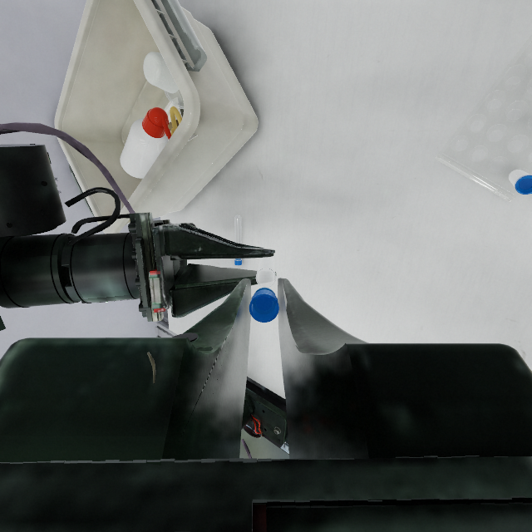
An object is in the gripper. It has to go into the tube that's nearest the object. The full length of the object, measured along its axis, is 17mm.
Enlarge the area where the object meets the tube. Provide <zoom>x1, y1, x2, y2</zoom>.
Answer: <zoom>220, 220, 320, 320</zoom>
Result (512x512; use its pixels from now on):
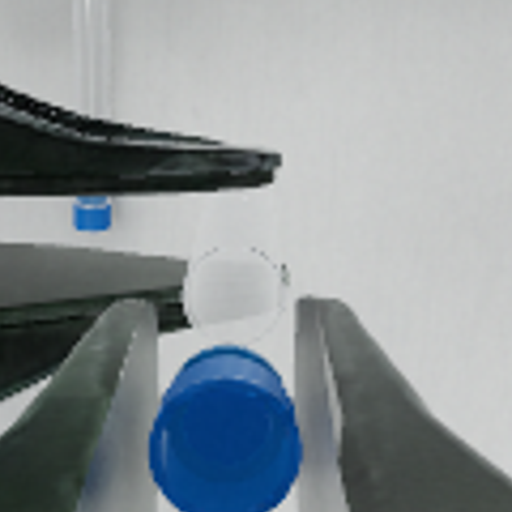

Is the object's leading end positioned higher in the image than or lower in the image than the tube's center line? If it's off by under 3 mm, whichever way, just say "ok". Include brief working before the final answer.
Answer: Leading end at [228, 396], tube at [234, 296]
Gap along the axis ≈ 33.3 mm
Pushed straight in, it lands at [232, 316]
Its miss has a component of 20.1 px down in the image
Scale that way ≈ 8.34 px/mm
Offset = 20.1 / 8.34 = 2.4 mm
=> ok
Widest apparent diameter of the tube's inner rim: 98 px
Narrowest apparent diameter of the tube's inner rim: 94 px
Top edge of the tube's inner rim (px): [234, 248]
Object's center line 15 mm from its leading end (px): [225, 446]
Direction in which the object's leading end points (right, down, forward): [0.01, -0.17, 0.98]
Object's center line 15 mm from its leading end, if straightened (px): [225, 446]
